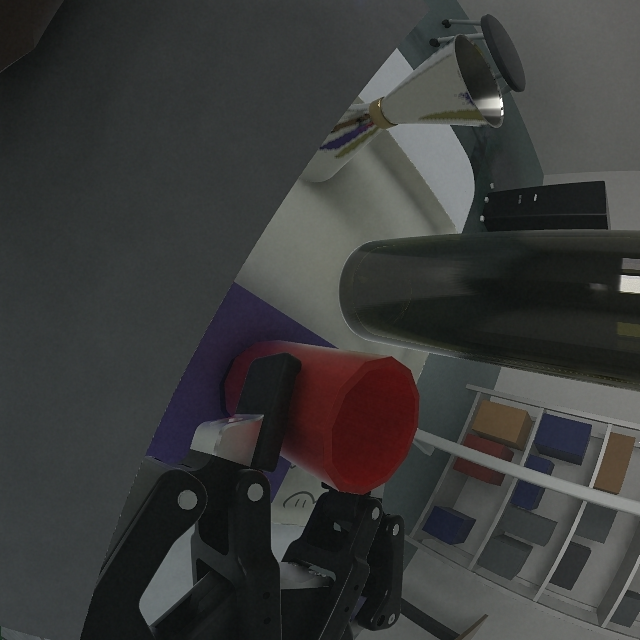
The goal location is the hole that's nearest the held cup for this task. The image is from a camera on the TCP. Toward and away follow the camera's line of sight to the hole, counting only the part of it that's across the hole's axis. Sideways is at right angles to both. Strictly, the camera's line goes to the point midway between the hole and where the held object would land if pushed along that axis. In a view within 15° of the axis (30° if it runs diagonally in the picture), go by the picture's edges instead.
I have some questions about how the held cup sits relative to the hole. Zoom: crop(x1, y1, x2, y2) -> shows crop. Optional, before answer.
crop(160, 280, 390, 510)
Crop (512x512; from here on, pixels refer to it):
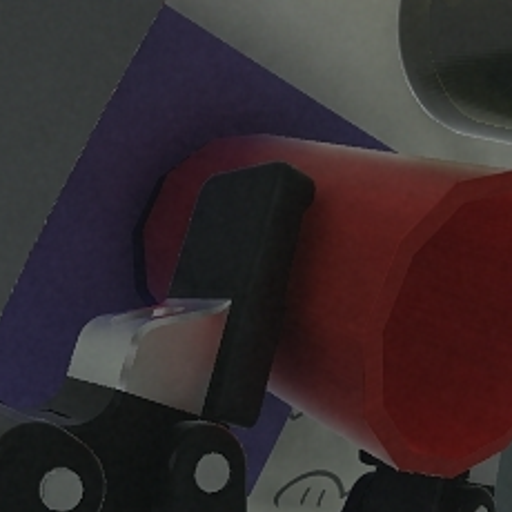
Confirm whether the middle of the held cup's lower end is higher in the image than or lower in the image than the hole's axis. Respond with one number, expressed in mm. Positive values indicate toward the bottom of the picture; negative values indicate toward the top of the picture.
-1.8
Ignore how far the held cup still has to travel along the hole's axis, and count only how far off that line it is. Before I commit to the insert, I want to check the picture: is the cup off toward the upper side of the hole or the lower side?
It's off toward the upper side in the picture.
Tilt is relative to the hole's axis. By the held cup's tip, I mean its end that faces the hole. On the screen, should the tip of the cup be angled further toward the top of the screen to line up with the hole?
Yes
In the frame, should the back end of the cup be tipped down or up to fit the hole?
down
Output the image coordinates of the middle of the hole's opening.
(232, 245)
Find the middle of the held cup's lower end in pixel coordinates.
(242, 241)
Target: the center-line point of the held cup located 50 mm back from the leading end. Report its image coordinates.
(408, 303)
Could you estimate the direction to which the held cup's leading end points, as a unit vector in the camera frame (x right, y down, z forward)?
[-0.63, -0.03, 0.78]
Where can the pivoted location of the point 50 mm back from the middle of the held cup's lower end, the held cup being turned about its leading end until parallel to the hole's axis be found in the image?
(401, 328)
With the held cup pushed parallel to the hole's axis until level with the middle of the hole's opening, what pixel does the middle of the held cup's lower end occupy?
(234, 236)
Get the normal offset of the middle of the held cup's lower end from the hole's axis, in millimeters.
1.9 mm
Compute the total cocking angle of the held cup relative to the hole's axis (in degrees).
5 deg
